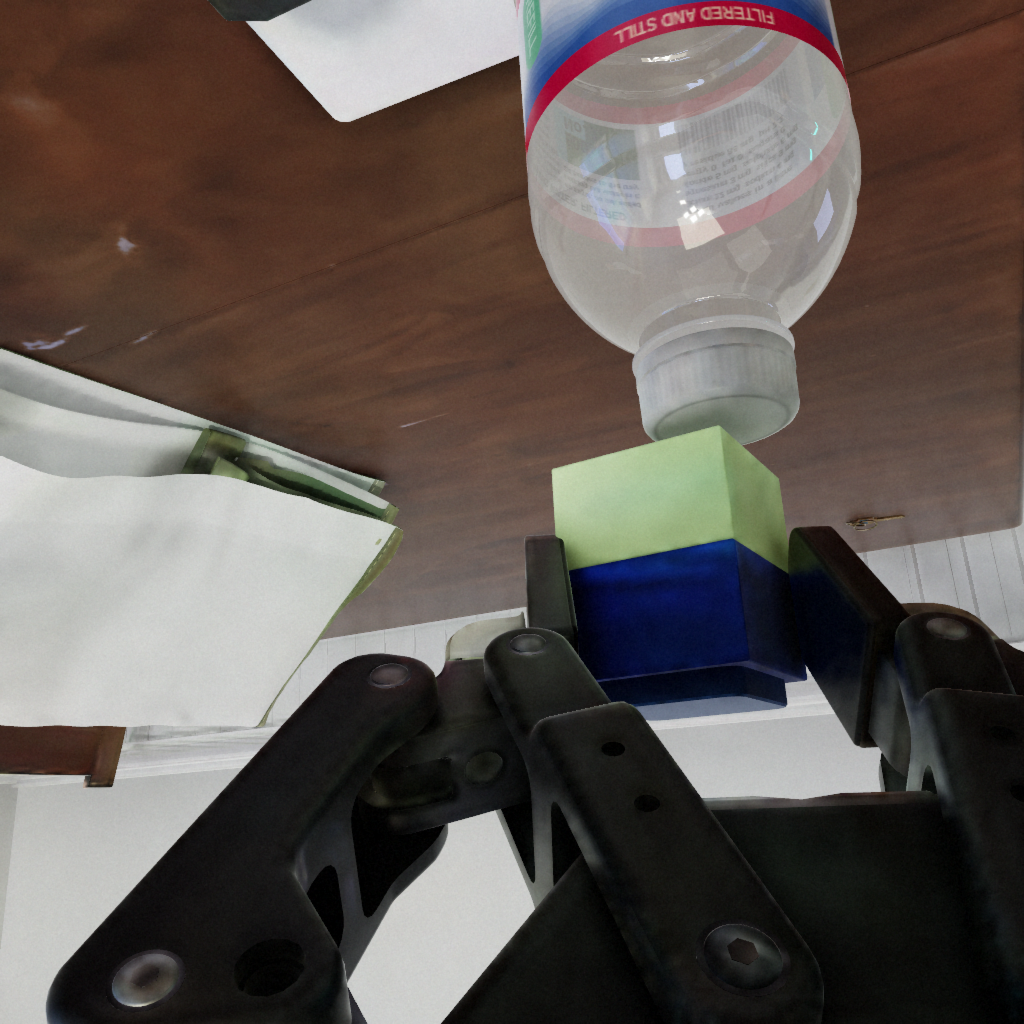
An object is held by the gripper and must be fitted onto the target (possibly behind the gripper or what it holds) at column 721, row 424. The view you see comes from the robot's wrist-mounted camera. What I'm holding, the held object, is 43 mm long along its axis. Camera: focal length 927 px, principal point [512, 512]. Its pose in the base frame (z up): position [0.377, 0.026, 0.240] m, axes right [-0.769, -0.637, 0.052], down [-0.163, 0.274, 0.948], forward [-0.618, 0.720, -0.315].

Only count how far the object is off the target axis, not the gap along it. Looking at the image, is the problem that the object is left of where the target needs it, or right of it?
It's left of it.
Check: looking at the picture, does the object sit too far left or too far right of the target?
Too far left
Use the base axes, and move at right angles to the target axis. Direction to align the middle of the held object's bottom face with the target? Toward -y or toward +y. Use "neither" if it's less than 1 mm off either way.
-y
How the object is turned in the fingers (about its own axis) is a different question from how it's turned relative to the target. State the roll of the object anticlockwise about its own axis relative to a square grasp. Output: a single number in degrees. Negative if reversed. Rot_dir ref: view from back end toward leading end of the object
32
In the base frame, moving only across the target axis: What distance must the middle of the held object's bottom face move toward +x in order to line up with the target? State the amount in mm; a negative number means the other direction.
-2.2
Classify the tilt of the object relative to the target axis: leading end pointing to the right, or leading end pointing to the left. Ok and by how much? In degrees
Right, 1°
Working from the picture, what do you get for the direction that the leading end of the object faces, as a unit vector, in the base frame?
[-0.01, -0.01, -1.00]
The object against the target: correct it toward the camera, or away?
toward the camera
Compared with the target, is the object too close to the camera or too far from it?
Too far
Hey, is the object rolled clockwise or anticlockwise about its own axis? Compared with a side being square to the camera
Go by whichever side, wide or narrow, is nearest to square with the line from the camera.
Anticlockwise
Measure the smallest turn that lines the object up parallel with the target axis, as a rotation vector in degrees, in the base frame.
[0, 0, 0]
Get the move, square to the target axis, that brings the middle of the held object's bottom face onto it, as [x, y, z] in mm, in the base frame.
[-2.2, -11.5, 0.0]
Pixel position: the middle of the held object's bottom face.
[668, 473]
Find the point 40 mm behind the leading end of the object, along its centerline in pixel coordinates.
[690, 691]
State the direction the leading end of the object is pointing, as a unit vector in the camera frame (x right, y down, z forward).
[-0.04, -0.95, 0.32]
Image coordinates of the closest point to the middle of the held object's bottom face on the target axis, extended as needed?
[725, 455]
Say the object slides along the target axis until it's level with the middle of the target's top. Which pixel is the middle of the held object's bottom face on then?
[664, 443]
